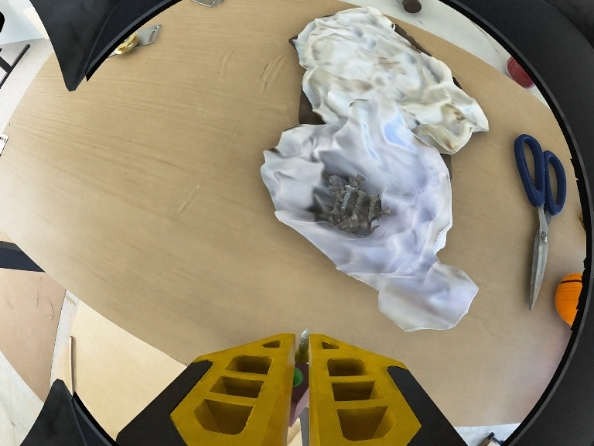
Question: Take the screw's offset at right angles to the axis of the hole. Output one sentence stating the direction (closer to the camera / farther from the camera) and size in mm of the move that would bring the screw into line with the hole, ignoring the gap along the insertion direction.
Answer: Move it 3 mm farther from the camera.

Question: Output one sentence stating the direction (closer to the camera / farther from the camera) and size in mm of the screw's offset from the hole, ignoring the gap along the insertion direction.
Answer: The screw is 3 mm closer to the camera.

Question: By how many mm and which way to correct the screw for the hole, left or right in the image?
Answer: 4 mm left

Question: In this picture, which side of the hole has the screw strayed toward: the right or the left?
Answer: It has strayed toward the right.

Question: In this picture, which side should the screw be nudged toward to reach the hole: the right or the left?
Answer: It should be nudged toward the left.
